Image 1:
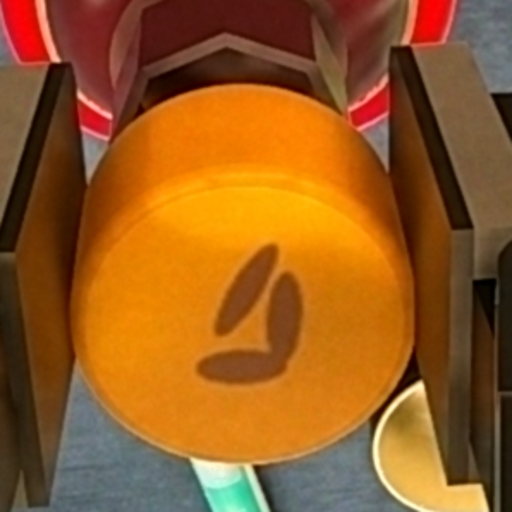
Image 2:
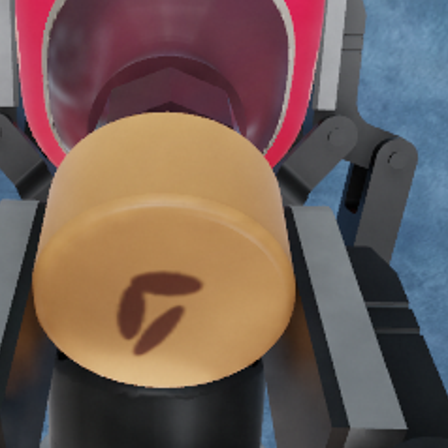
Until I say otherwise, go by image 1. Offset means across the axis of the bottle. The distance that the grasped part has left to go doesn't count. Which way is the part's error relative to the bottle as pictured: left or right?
Right

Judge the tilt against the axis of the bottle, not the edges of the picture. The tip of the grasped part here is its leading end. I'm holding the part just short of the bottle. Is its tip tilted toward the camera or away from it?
Away from the camera.

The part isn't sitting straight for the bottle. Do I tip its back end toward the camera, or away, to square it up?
Away

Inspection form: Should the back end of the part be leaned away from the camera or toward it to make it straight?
The back end should be leaned 5.8° away from the camera.

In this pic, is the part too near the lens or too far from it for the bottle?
Too far

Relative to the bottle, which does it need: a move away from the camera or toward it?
toward
